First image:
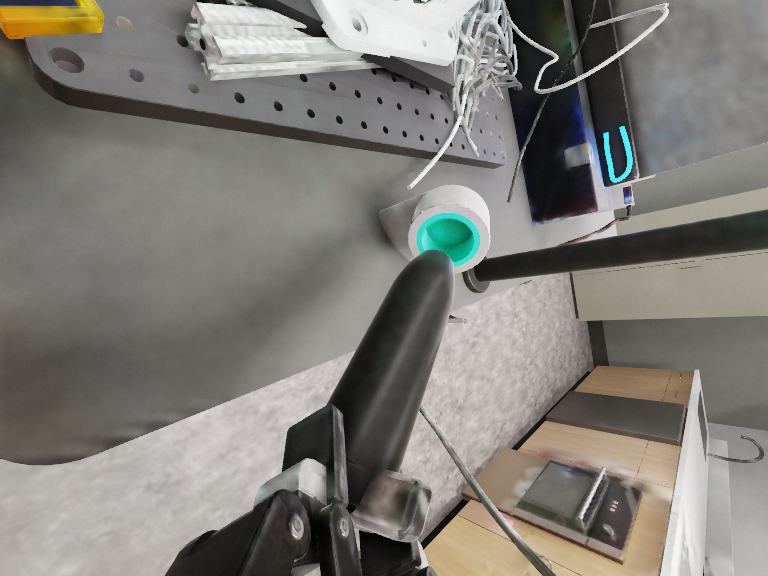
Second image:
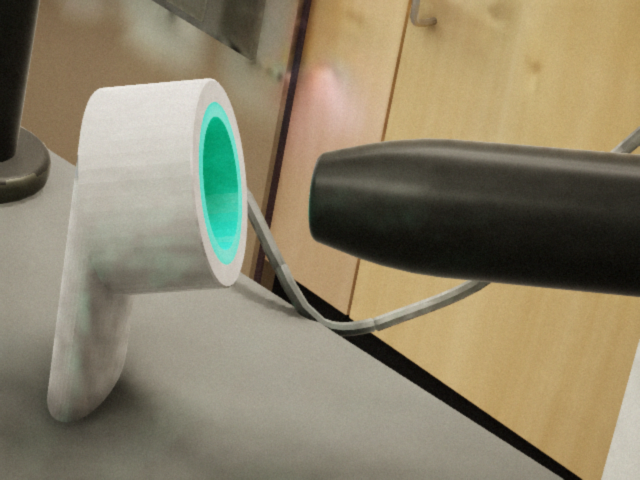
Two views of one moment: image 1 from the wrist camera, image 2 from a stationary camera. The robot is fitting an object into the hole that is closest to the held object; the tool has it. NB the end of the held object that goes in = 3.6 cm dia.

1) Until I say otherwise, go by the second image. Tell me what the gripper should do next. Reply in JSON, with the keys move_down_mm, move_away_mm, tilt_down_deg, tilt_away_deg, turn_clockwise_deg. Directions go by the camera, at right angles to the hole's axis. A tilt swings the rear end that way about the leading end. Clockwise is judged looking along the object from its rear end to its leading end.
{"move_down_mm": -5.8, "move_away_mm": -0.2, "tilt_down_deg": -9, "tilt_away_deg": -3, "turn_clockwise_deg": 0}
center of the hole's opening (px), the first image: (447, 241)
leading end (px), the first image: (435, 263)
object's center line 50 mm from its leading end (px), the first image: (413, 316)
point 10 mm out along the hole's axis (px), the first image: (446, 248)
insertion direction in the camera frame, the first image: [0.23, -0.63, 0.74]
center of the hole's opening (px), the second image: (221, 183)
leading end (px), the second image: (315, 196)
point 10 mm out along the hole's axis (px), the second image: (255, 180)
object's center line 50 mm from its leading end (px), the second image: (492, 212)
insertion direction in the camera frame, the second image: [-0.97, 0.07, 0.22]
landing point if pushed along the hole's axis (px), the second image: (222, 203)
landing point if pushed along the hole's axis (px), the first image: (439, 242)
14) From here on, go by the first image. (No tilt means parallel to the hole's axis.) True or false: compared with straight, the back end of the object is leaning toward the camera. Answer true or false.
false
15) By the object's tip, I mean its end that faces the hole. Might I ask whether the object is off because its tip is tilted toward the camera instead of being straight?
Yes
